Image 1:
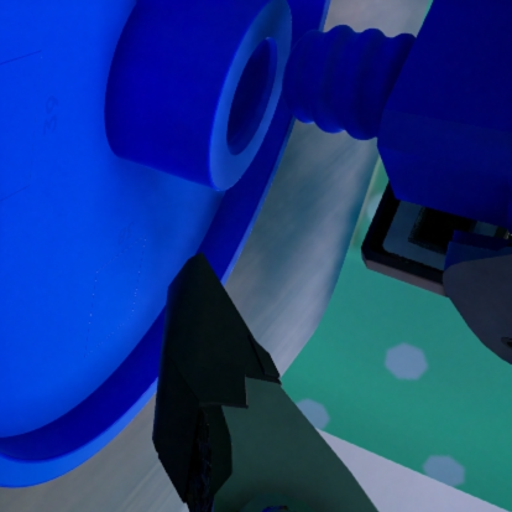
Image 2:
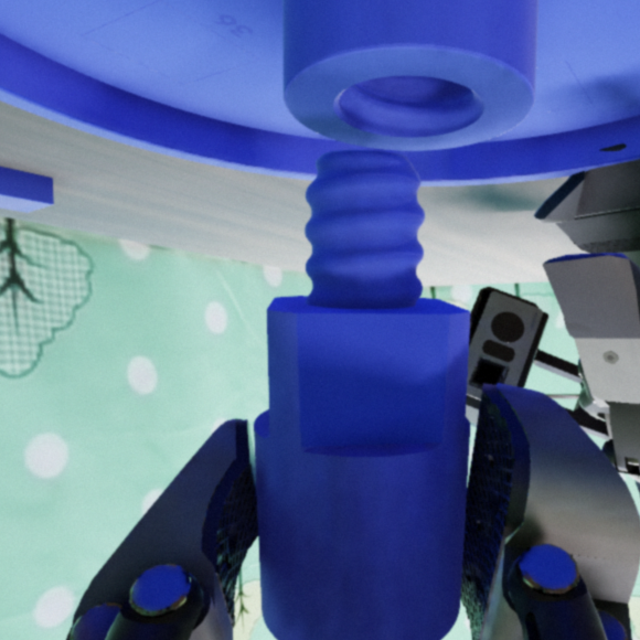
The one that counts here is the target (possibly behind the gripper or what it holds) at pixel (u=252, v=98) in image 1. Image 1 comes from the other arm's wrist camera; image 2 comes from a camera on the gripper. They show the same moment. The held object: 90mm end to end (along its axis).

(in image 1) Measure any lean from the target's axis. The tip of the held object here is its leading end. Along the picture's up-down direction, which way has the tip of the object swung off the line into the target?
Downward
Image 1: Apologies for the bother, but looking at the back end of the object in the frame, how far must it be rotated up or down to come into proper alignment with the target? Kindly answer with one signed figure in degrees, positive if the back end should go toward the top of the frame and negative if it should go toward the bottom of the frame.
-3°
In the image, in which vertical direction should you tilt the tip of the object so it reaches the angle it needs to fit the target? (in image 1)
Up
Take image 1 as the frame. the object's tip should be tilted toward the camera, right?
yes
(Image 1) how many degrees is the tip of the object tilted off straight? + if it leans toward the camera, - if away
-9°
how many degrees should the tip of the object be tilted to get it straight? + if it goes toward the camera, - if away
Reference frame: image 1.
+9°
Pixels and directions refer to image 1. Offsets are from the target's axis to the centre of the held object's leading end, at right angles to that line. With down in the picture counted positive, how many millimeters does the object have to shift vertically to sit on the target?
7.9 mm
